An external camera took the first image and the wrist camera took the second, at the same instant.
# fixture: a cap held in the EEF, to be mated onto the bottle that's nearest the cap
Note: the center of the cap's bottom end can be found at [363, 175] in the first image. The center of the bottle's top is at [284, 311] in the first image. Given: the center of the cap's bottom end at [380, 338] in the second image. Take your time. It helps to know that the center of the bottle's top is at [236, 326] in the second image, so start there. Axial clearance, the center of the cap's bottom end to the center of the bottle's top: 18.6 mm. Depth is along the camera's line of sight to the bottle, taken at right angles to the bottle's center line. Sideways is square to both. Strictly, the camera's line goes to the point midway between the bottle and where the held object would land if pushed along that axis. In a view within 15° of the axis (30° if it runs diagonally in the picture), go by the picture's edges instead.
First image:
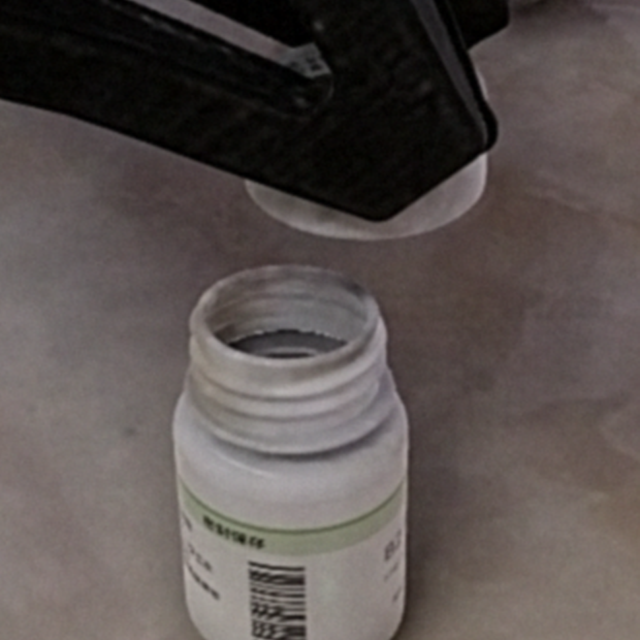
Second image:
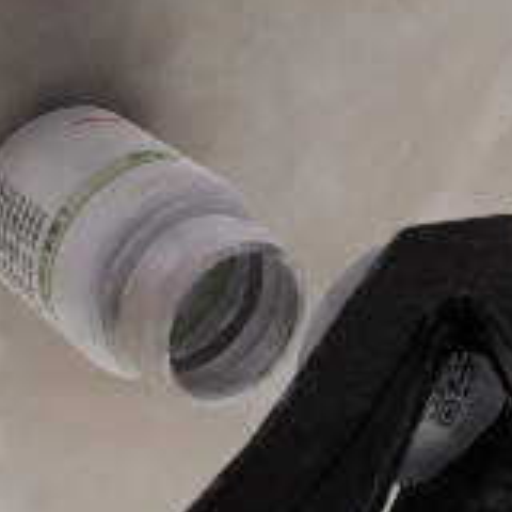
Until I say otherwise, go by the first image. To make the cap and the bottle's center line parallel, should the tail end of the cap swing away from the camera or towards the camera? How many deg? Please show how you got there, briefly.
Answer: Leading end at [363, 175]
10 mm back along its center line: [364, 97]
If it were straight, that would be at [363, 94]
The difference has a component of 2.5 px towards the camera
At about 3.87 px/mm, that's 2.5 / 3.87 = 0.6 mm
Its tail end leans asin(0.6 / 10) = 3° that way, so its leading end points away from the camera
Answer: away, 3°
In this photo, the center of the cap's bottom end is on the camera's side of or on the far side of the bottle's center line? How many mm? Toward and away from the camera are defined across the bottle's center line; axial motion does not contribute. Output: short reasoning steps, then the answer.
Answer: The first image: leading end at [363, 175], bottle at [284, 311]
The second image: leading end at [380, 338], bottle at [236, 326]
Let g be the gap along the axis, d the offset away from the first image's camera, and s the offset to the right in the first image
s ≈ 9.1 mm
In the first image it looks 15.1 mm out along the axis: 0.84 g + 0.55 d - 0.02 s = 15.1
In the second image it looks 14.7 mm out along the axis: 0.69 g - 0.71 d + 0.17 s = 14.7
Solving: g = 18.5 mm, d = -0.5 mm
Answer: camera's side, 0.5 mm
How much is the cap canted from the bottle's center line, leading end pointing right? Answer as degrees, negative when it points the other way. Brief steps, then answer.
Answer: Leading end at [363, 175]
10 mm back along its center line: [364, 97]
If it were straight, that would be at [363, 94]
The difference has a component of 0.9 px right
At about 9.45 px/mm, that's 0.9 / 9.45 = 0.1 mm
Its tail end leans asin(0.1 / 10) = 1° that way, so its leading end points left
Answer: -1
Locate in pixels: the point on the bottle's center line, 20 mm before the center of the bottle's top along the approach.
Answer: [280, 164]
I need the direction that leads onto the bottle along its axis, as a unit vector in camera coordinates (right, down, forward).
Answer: [0.11, 0.86, 0.49]
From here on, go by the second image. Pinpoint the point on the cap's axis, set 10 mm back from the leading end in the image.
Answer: [438, 377]
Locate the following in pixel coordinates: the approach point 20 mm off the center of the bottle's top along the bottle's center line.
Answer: [332, 397]
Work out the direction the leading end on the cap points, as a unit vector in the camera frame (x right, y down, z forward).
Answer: [-0.67, -0.26, 0.70]
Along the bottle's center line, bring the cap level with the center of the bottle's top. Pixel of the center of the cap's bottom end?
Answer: [289, 277]
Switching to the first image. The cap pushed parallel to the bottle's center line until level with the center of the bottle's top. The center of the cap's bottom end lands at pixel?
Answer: [362, 314]
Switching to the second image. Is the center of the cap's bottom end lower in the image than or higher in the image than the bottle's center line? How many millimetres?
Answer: higher, 8.6 mm
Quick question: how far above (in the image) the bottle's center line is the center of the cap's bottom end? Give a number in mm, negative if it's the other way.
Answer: +8.6
